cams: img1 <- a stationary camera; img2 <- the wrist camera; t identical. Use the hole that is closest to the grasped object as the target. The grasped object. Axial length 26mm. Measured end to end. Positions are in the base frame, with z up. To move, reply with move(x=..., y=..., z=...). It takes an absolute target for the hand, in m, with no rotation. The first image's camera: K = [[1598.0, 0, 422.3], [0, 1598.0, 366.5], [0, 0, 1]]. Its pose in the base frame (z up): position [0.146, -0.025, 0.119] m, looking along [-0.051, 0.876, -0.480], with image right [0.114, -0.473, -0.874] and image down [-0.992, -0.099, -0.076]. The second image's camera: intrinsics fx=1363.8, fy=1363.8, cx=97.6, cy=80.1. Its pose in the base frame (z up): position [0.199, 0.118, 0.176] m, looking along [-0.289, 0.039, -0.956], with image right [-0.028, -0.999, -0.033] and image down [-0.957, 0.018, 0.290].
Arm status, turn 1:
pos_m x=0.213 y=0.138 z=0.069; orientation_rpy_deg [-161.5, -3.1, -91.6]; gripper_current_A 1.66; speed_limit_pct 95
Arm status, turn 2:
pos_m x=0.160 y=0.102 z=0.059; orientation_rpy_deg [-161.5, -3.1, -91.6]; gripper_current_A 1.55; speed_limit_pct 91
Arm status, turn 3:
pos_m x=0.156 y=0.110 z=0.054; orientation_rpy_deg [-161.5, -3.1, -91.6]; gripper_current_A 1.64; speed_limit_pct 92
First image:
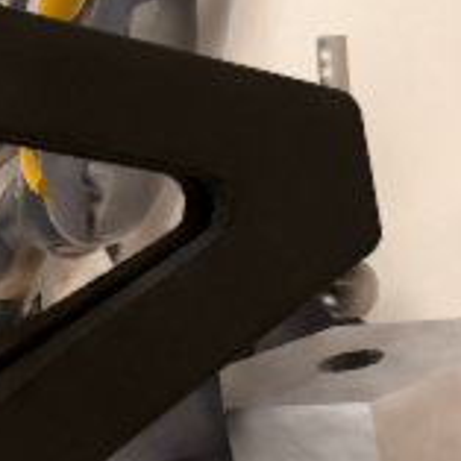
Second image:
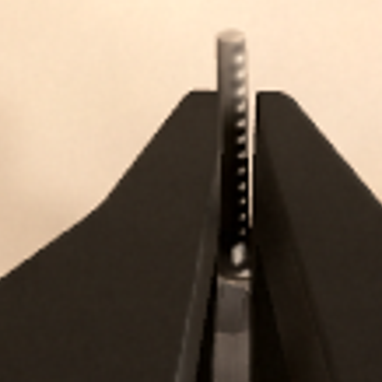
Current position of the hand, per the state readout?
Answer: x=0.156 y=0.110 z=0.054

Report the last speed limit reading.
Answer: 92%

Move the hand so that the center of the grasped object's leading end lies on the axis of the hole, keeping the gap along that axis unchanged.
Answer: move(x=0.156, y=0.110, z=0.055)
